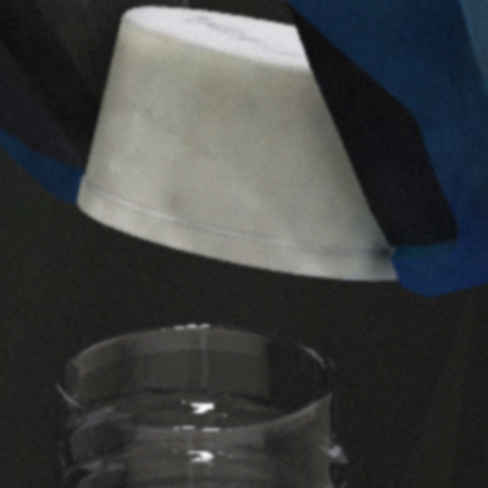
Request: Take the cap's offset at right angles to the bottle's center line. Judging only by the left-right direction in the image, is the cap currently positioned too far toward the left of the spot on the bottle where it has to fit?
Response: No
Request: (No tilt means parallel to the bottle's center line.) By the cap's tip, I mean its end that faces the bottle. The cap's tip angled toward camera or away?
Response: toward
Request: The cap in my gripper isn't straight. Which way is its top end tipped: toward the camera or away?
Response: Away from the camera.
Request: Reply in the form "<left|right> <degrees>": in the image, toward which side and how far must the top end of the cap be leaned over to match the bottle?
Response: left 12
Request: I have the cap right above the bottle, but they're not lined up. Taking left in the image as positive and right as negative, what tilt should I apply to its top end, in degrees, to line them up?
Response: 12°
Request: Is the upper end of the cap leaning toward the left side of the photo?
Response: No
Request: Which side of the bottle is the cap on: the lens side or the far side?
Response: the far side
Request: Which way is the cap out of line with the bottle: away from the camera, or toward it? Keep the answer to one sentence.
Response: It is out of line away from the camera.
